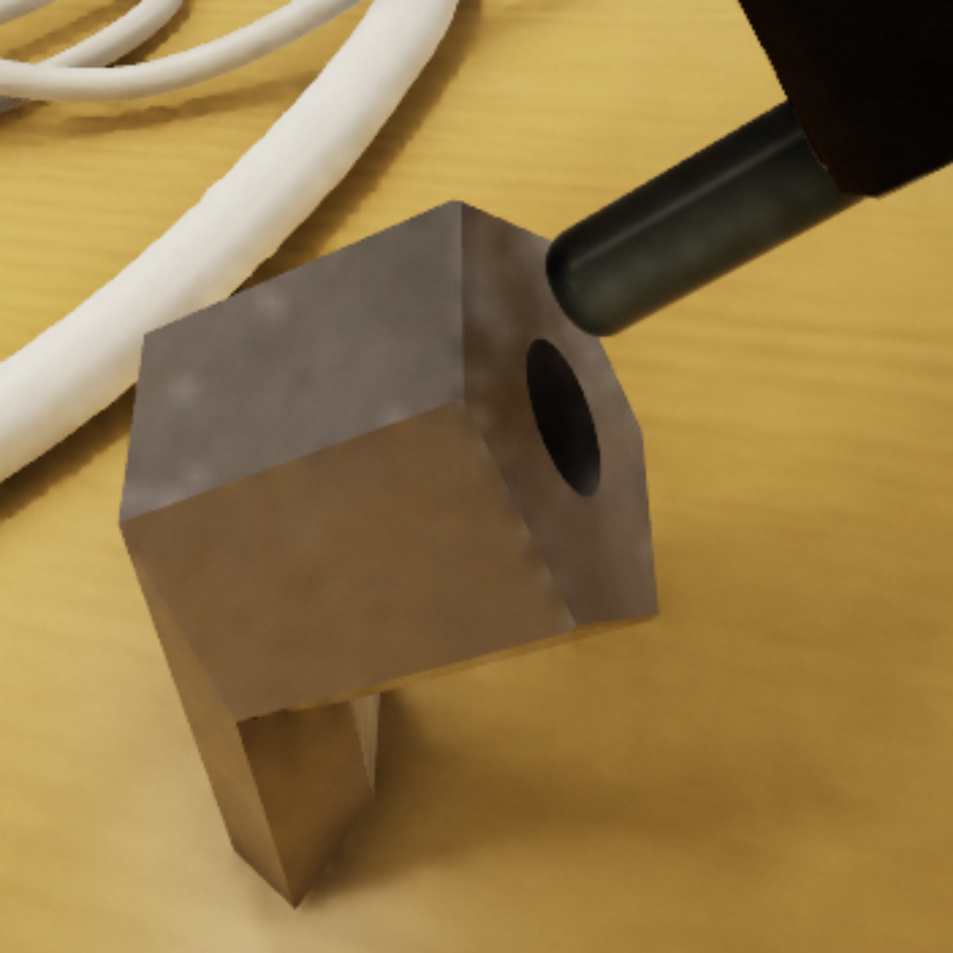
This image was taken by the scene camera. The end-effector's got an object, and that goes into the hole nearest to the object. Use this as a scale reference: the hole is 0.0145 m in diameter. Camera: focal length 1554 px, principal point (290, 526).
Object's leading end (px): (562, 298)
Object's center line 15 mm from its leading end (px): (722, 208)
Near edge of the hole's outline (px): (538, 429)
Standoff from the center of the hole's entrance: 0.004 m
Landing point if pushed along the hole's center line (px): (526, 312)
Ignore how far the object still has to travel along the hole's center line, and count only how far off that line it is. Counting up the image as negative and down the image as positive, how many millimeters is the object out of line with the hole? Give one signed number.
-10 mm
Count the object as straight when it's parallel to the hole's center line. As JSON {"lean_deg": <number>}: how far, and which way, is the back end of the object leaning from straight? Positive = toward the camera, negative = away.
{"lean_deg": -3.6}
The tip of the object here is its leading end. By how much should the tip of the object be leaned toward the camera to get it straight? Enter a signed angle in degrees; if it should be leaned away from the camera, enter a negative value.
-3.6°
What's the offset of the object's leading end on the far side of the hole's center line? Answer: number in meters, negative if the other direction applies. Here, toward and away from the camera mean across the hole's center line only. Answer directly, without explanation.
0.000
